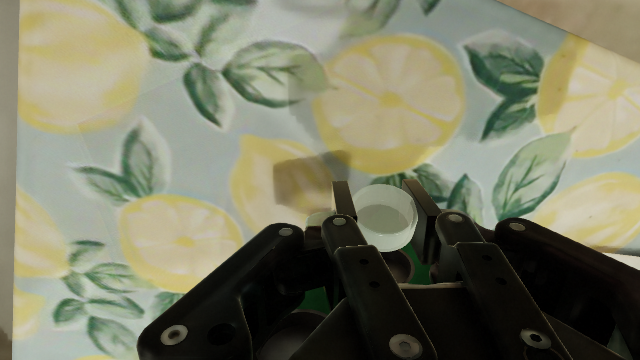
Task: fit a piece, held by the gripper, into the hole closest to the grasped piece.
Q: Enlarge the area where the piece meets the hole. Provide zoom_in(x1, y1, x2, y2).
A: zoom_in(300, 160, 470, 330)
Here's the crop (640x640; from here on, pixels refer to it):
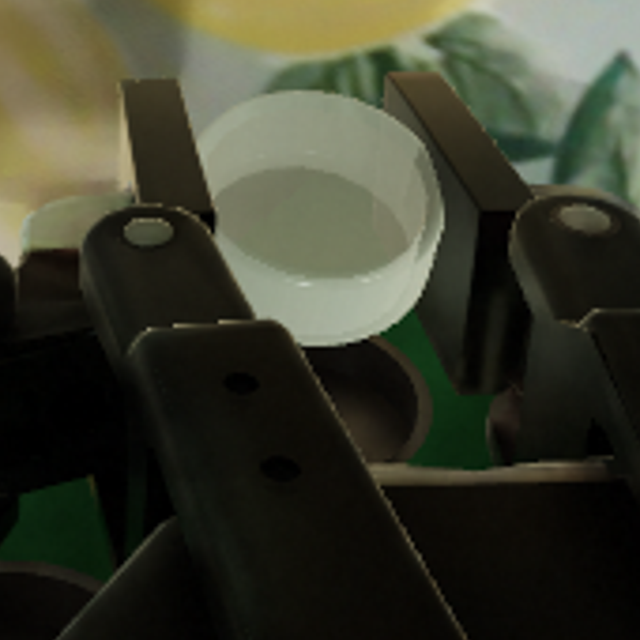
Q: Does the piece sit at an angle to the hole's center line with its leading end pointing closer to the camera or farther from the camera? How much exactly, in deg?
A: Farther, 18°
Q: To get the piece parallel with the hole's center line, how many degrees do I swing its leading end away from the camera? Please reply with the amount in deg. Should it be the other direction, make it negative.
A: -18
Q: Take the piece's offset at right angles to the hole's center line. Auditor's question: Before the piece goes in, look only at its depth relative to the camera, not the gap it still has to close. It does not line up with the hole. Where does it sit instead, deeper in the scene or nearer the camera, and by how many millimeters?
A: Nearer the camera, 3.0 mm
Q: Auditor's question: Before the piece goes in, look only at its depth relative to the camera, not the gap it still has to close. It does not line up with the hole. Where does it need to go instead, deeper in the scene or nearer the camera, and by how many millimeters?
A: Deeper in the scene, 3.0 mm
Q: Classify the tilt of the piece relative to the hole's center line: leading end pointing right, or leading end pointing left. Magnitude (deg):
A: Left, 4°
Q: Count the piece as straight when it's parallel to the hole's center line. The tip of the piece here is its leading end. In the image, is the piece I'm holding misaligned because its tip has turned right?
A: No
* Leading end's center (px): (303, 246)
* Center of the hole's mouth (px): (289, 392)
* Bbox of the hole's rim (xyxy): [164, 316, 418, 480]
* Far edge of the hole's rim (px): (294, 317)
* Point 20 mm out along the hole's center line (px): (297, 256)
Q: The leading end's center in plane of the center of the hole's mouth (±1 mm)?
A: No
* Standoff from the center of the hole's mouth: 23.3 mm
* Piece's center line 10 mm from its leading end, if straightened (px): (307, 170)
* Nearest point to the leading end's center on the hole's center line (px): (299, 232)
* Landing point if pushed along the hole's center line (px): (293, 408)
